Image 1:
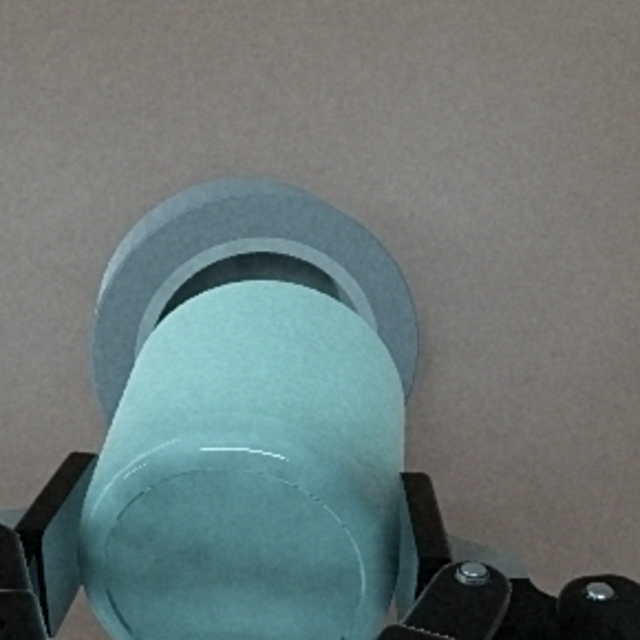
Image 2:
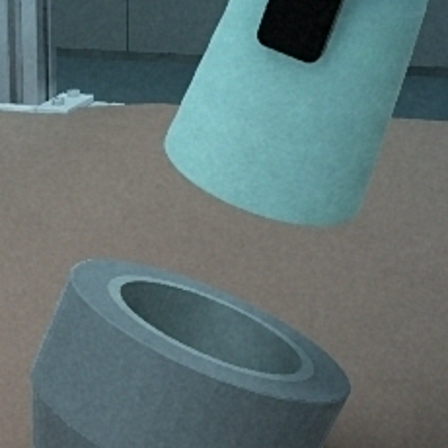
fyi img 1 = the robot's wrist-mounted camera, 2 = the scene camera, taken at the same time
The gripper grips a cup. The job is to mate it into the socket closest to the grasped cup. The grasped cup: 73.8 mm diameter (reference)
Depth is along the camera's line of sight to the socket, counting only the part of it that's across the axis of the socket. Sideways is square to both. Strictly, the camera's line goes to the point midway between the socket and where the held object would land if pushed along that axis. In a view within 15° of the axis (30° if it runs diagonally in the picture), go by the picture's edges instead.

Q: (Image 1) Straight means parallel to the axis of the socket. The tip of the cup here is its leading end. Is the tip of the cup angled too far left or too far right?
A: Too far right
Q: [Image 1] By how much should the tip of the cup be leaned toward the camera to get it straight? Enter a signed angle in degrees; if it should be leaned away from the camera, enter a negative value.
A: 5°
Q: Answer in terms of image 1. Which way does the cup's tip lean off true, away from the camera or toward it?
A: Away
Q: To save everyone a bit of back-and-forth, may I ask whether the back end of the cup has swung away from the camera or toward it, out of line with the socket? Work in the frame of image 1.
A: Toward
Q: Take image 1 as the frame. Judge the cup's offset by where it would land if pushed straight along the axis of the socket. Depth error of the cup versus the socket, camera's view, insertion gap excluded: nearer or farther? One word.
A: nearer
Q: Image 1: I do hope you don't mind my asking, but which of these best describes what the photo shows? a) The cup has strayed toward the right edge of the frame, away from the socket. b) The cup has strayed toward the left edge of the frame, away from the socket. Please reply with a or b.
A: b
